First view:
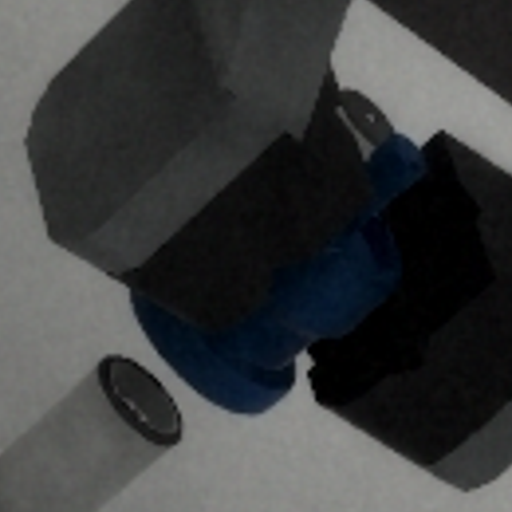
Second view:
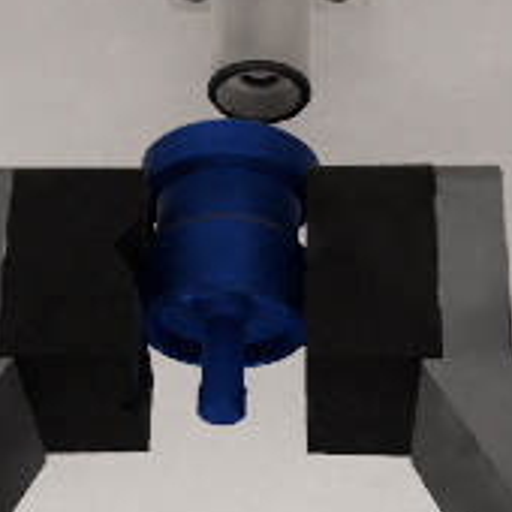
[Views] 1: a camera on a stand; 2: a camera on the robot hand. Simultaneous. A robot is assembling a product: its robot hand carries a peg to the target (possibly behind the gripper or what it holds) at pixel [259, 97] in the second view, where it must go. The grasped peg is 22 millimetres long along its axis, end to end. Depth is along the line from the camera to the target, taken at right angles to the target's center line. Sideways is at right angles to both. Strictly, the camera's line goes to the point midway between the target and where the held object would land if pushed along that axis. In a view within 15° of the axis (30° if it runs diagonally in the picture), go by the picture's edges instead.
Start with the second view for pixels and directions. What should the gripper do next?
Shift the peg 2 mm to the right and 4 mm nearer to the camera. Then push it straight on.
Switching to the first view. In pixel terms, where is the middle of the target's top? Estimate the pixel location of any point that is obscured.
(144,397)
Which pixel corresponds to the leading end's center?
(197,342)
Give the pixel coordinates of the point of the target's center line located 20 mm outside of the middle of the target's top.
(335,225)
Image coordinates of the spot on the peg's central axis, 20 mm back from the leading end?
(387,169)
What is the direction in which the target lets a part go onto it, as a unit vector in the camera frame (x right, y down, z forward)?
[-0.68, 0.58, 0.45]
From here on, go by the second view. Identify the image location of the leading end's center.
(230,166)
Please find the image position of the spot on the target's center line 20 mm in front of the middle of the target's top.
(251,317)
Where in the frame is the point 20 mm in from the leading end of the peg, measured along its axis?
(223,389)
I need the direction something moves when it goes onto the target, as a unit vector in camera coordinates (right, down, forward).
[0.04, -0.87, 0.49]
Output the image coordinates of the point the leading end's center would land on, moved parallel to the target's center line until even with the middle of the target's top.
(232,123)
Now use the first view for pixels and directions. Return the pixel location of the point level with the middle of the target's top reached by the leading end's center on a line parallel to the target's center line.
(158,376)
